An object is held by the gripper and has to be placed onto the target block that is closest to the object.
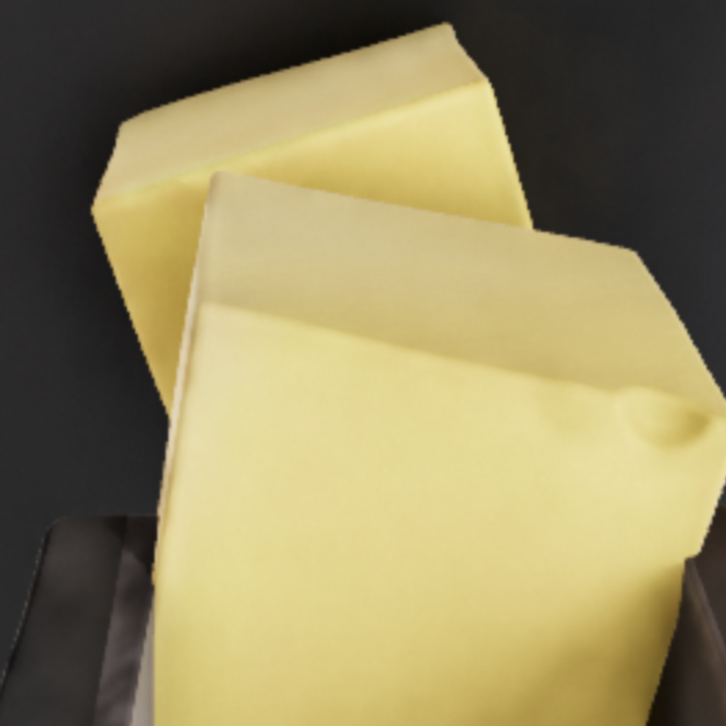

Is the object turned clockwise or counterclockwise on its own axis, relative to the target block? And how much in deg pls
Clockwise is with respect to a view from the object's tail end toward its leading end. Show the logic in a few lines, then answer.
Across its leading end, its midline runs from (178, 379) to (589, 445)
Matched to the target block, that would run from (188, 470) to (590, 354)
So it's rolled about 27° clockwise
Final answer: Clockwise, 27°

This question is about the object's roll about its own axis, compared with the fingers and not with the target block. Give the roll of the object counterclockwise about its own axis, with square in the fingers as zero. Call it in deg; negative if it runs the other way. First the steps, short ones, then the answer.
Across its leading end, its midline runs from (178, 379) to (589, 445)
Square in the fingers, that would run from (176, 412) to (595, 414)
So it's rolled about 10° clockwise
Final answer: -10

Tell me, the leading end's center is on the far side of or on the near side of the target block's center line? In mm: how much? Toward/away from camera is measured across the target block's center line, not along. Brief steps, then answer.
Leading end at (388, 413), target block at (351, 338)
Gap along the axis ≈ 8.0 mm
Pushed straight on, it lands at (384, 382)
Its miss has a component of 47.0 px to the far side
Scale that way ≈ 11.31 px/mm
Offset = 47.0 / 11.31 = 4.2 mm
Final answer: Far side, 4.2 mm

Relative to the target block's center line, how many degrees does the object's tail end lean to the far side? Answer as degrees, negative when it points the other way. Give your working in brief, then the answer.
If it were straight, the object would be seen about 19° from end-on
It's seen about 22° from end-on
Its tail end leans 22 - 19 = 3° to the far side, so its leading end points to the near side
Final answer: 3
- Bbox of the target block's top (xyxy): [86, 80, 595, 570]
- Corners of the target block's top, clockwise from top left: (86, 201), (495, 80), (595, 463), (222, 570)
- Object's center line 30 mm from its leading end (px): (413, 587)
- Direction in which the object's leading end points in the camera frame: [-0.08, -0.43, 0.90]
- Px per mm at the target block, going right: 11.9
